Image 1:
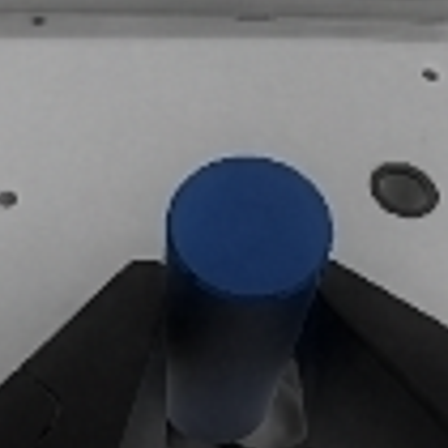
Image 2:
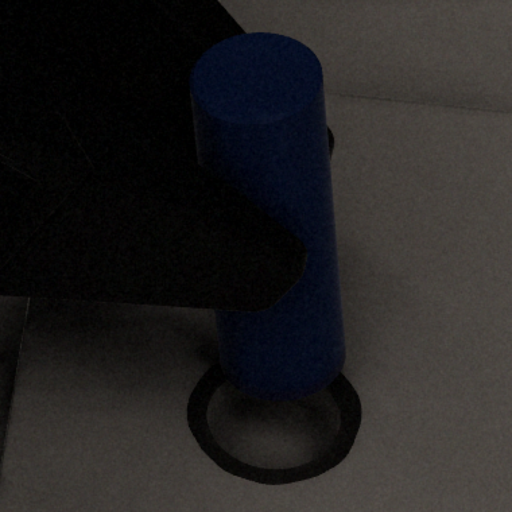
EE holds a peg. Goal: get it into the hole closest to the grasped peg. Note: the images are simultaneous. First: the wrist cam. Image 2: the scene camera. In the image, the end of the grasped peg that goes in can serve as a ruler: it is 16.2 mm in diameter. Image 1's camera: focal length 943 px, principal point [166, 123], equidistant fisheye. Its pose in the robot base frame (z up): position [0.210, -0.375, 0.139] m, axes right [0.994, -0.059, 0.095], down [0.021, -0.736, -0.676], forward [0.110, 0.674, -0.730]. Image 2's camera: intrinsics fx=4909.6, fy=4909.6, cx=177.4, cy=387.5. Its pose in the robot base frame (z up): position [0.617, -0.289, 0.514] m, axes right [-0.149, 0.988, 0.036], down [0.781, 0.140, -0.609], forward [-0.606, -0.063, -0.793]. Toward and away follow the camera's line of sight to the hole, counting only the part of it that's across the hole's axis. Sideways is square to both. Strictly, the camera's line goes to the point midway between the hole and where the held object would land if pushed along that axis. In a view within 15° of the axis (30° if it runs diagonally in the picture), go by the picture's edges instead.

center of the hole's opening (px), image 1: [264, 397]
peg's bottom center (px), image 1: [216, 391]
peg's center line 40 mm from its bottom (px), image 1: [240, 267]
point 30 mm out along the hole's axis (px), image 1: [309, 287]
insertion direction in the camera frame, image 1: [-0.10, 0.68, 0.73]
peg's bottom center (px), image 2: [283, 357]
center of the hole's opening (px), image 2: [273, 415]
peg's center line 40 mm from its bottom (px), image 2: [261, 131]
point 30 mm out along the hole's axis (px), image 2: [286, 267]
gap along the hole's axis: 2.5 mm
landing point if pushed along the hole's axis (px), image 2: [282, 369]
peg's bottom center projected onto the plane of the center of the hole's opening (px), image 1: [213, 398]

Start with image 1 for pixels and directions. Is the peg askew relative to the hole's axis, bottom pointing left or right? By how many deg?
right, 1.5°

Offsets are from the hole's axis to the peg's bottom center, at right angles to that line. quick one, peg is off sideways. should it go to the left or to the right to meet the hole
to the right

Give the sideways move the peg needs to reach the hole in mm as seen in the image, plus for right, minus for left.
+6.8 mm

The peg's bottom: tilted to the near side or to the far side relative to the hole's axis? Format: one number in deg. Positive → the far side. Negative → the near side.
9.0

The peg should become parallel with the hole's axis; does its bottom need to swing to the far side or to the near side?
near side

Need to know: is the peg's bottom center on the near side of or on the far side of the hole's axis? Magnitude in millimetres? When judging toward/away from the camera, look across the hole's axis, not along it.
near side, 2.9 mm
